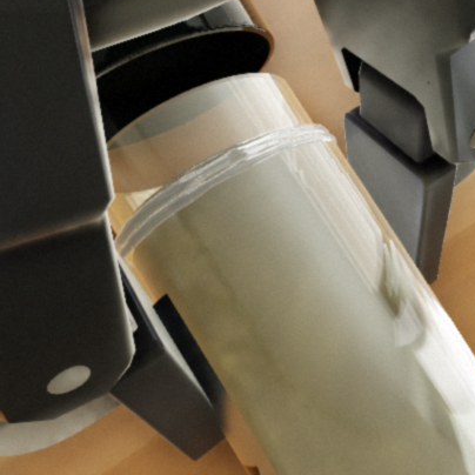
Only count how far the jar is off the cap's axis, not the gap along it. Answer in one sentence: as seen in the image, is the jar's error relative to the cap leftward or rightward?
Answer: Its error is rightward.
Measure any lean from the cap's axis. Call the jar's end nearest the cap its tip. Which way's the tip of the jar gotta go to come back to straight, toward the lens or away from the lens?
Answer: Toward
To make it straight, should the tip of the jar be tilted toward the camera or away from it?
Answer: The tip should be tilted 8° toward the camera.
